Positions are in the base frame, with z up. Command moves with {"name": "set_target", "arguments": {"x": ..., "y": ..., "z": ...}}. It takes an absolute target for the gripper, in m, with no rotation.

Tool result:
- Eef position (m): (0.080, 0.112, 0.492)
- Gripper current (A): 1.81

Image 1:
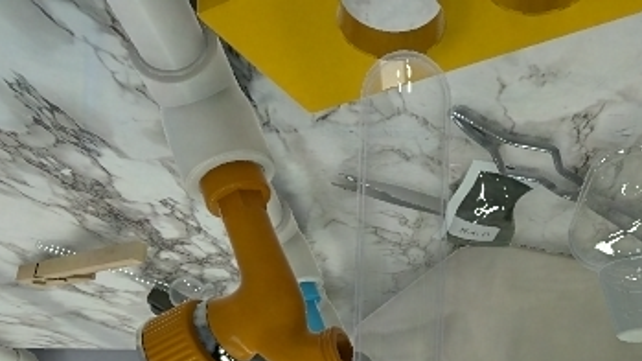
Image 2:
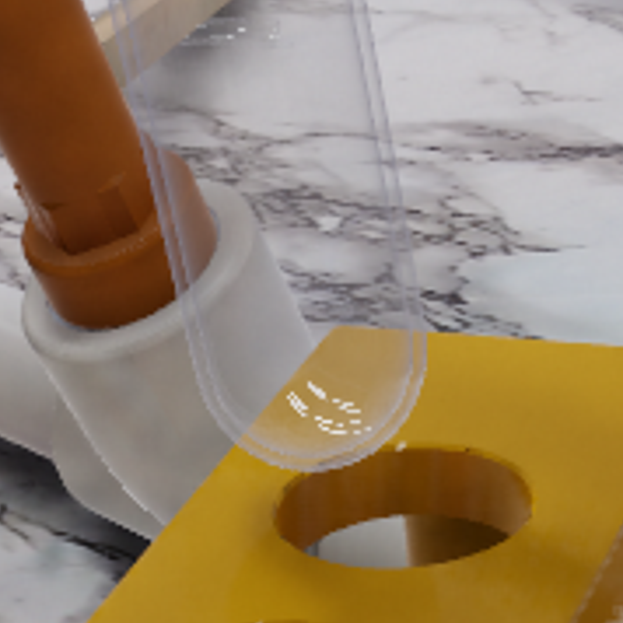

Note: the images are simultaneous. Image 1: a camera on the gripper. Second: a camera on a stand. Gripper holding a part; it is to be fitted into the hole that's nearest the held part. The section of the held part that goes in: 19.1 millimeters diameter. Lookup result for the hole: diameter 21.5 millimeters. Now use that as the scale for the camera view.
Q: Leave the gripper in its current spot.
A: {"name": "set_target", "arguments": {"x": 0.080, "y": 0.112, "z": 0.492}}
